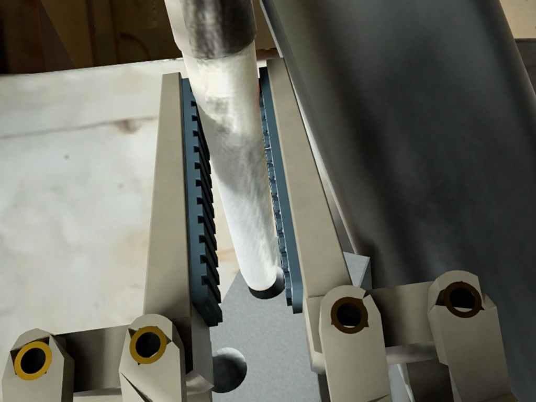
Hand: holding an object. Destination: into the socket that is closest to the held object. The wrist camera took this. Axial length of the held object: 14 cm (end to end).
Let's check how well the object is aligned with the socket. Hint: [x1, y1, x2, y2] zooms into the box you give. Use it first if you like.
[140, 170, 370, 400]
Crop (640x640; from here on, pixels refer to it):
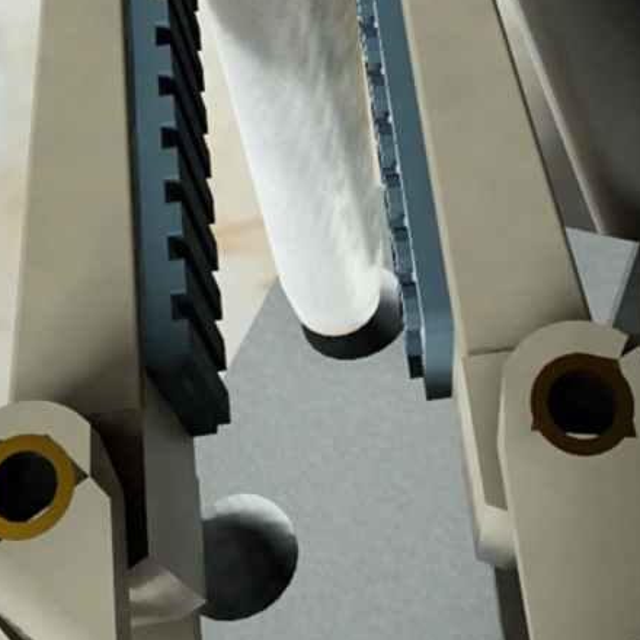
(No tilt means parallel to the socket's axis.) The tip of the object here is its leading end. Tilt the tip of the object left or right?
Right
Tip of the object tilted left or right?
Left
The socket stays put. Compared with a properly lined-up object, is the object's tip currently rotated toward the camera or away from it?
The tip is rotated 11° away from the camera.
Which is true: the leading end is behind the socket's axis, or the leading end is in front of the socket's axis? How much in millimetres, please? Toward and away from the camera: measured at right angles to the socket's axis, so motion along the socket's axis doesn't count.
9.4 mm in front
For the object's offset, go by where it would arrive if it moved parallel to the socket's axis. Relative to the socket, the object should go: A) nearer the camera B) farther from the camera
B
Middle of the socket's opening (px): (353, 309)
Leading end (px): (335, 296)
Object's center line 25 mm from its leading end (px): (319, 212)
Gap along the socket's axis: 17.6 mm
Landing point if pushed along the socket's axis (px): (358, 360)
